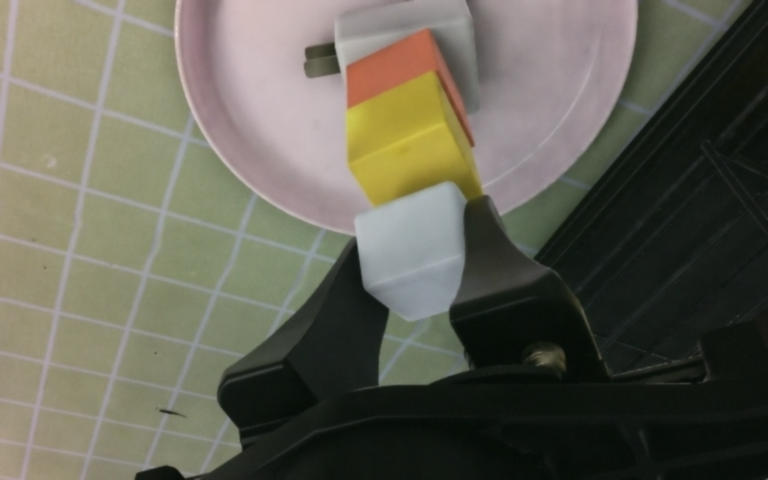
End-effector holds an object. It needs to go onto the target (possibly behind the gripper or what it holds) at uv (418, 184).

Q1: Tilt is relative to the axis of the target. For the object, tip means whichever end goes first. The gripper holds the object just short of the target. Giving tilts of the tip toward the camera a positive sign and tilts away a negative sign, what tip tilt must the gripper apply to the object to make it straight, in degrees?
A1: -22°

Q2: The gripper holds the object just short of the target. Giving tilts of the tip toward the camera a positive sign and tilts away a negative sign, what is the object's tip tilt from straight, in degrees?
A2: +22°

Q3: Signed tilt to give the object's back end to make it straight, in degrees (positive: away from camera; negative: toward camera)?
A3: -22°

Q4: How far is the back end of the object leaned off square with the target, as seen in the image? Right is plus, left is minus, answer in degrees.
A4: 2°

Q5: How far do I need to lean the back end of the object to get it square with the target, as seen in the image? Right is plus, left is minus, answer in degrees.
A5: -2°

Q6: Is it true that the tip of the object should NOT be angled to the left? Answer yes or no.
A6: yes

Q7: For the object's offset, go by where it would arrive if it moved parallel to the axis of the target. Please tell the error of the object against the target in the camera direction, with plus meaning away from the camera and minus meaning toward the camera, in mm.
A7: +6.0 mm

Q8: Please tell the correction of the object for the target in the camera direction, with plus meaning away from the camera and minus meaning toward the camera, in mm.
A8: -6.0 mm
